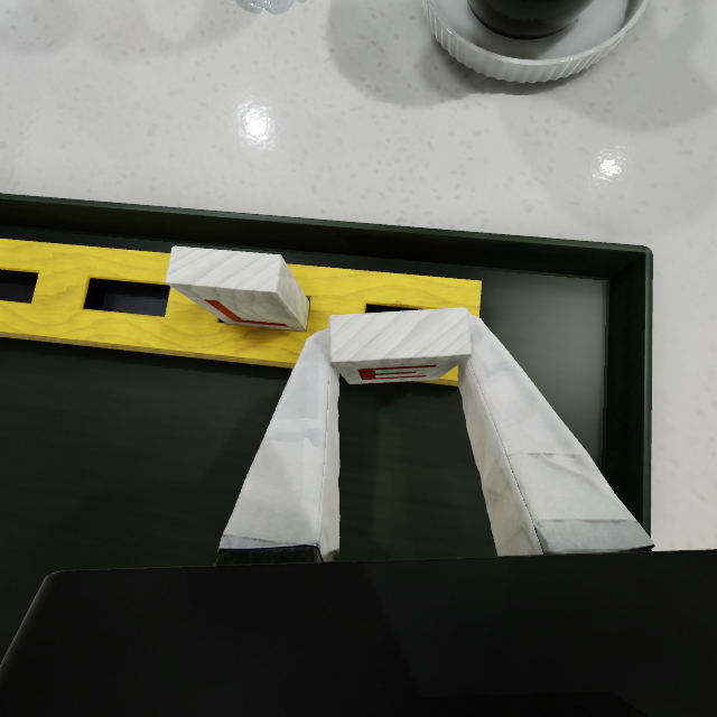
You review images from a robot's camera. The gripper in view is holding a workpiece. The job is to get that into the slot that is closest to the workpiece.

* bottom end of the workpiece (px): (392, 366)
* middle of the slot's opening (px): (409, 324)
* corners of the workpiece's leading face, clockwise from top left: (346, 352), (437, 347), (439, 379), (347, 384)
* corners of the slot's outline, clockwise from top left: (365, 301), (458, 310), (455, 346), (361, 337)
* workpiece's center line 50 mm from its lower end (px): (398, 339)
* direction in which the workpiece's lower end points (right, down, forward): [0.05, 0.15, 0.99]

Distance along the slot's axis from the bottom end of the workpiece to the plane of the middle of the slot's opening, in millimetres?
Hard to tell from nearly end-on: about 0 to 14 mm. A look from the side would help.
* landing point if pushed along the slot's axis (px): (392, 367)

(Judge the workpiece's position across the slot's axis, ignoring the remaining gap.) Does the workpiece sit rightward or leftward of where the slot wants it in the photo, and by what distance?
Leftward, 7.0 mm

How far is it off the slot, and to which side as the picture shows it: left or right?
7.0 mm to the left

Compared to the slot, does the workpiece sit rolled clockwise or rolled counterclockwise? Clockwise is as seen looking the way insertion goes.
counterclockwise

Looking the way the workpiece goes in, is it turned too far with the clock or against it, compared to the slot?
Against it

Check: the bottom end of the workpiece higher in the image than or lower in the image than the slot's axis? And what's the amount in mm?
lower, 16.8 mm

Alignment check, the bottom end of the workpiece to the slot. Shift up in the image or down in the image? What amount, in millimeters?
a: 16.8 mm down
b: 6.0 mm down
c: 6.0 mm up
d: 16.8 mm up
d

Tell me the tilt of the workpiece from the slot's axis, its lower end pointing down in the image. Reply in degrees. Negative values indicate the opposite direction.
-1
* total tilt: 1°
